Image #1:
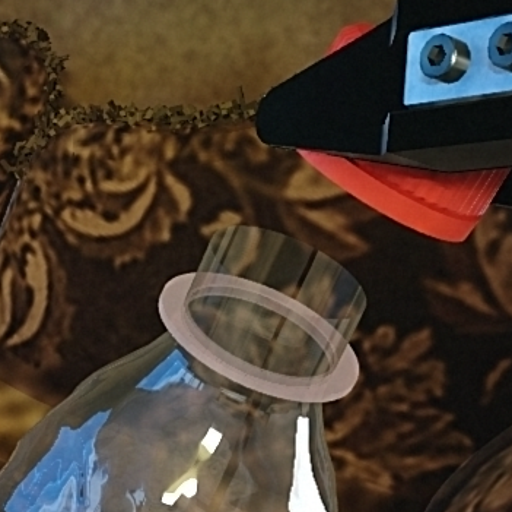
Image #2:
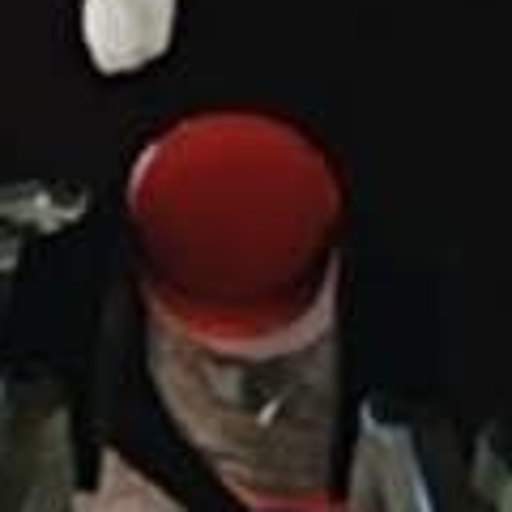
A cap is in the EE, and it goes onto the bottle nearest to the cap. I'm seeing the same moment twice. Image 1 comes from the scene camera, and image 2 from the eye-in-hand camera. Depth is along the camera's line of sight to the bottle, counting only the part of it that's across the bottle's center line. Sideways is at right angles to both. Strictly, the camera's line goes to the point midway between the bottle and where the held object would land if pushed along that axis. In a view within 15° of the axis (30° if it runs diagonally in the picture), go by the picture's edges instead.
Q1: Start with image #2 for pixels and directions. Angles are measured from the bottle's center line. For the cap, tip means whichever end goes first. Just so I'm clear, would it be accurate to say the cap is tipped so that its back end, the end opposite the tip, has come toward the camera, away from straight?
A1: Yes
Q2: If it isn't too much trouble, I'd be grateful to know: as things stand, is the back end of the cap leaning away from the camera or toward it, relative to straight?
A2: Toward
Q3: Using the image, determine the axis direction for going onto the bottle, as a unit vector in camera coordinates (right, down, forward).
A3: [0.20, 0.45, 0.87]
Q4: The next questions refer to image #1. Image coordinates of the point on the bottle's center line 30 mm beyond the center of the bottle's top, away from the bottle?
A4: (339, 159)
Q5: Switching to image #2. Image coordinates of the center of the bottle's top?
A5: (258, 265)
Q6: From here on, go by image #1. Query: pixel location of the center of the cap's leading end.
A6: (374, 180)
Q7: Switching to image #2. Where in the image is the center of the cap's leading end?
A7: (231, 245)
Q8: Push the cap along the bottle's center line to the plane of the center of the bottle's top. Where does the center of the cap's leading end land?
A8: (261, 305)
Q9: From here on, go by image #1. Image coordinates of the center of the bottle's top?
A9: (261, 329)
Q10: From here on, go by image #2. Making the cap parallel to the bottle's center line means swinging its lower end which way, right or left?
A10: right
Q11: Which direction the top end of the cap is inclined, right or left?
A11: It is inclined to the right.
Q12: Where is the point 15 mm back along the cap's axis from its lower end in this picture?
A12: (232, 210)
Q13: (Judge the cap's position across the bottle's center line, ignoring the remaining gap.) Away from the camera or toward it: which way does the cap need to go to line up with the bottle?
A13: away
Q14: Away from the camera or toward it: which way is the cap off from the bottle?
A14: toward
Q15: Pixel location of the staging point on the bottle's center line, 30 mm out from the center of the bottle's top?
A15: (229, 204)
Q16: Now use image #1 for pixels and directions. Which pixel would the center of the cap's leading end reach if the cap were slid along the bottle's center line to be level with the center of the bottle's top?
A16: (291, 357)
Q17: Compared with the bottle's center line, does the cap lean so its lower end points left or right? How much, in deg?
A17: left, 7.2°
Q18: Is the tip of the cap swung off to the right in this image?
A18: No.
